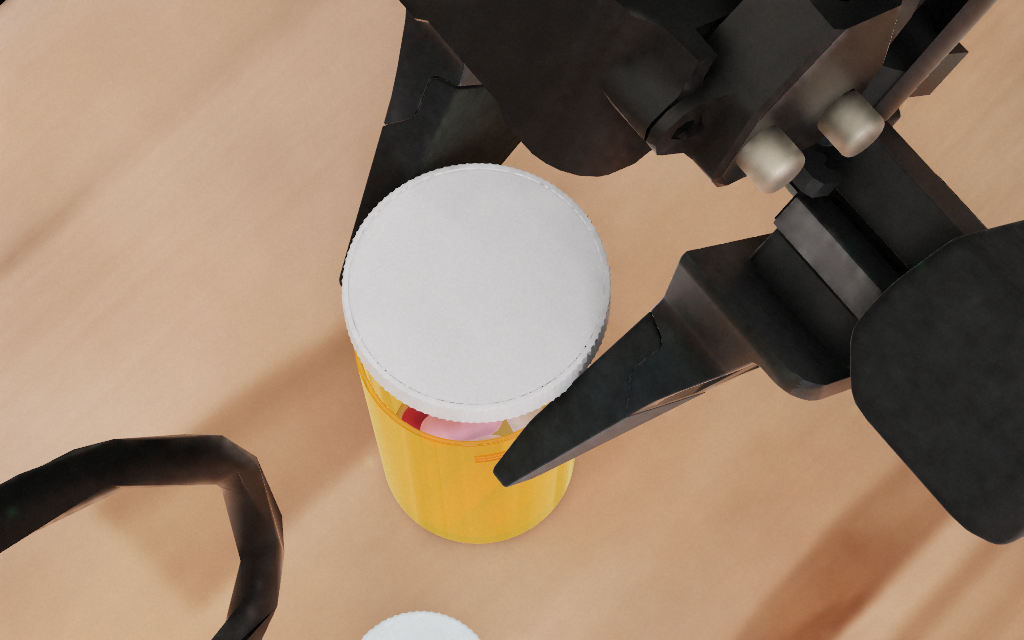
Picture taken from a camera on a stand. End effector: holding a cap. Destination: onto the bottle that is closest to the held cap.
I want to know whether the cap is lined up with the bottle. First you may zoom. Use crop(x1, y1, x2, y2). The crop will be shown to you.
crop(270, 110, 710, 550)
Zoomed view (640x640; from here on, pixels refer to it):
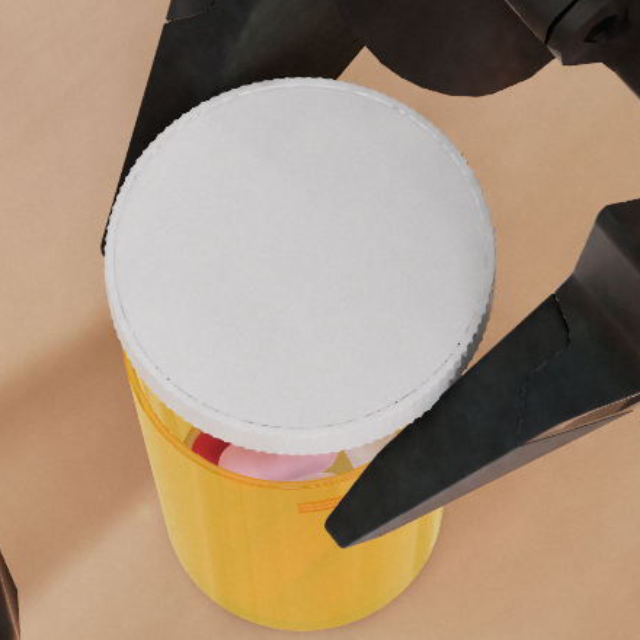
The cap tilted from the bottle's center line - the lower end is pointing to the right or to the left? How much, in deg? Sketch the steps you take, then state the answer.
Lower end at (301, 273)
10 mm back along its center line: (298, 240)
If it were straight, that would be at (299, 240)
The difference has a component of 0.6 px to the left
At about 8.66 px/mm, that's 0.6 / 8.66 = 0.1 mm
Its top leans asin(0.1 / 10) = 1° that way, so its lower end points to the right
Final answer: right, 1°
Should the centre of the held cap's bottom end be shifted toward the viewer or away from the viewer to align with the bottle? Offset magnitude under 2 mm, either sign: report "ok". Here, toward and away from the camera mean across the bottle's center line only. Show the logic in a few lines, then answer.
Lower end at (301, 273), bottle at (291, 328)
Gap along the axis ≈ 15.4 mm
Pushed straight on, it lands at (304, 321)
Its miss has a component of 6.1 px away from the viewer
Scale that way ≈ 7.61 px/mm
Offset = 6.1 / 7.61 = 0.8 mm
Final answer: ok
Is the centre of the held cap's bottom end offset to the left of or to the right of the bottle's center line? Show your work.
Lower end at (301, 273), bottle at (291, 328)
Gap along the axis ≈ 15.4 mm
Pushed straight on, it lands at (304, 321)
Its miss has a component of 14.2 px to the right
Scale that way ≈ 8.18 px/mm
Offset = 14.2 / 8.18 = 1.7 mm
Final answer: right
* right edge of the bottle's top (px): (461, 316)
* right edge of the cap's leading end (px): (495, 259)
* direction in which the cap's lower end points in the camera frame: [0.02, 0.37, 0.93]
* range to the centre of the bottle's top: 43.1 cm
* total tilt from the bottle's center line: 0°
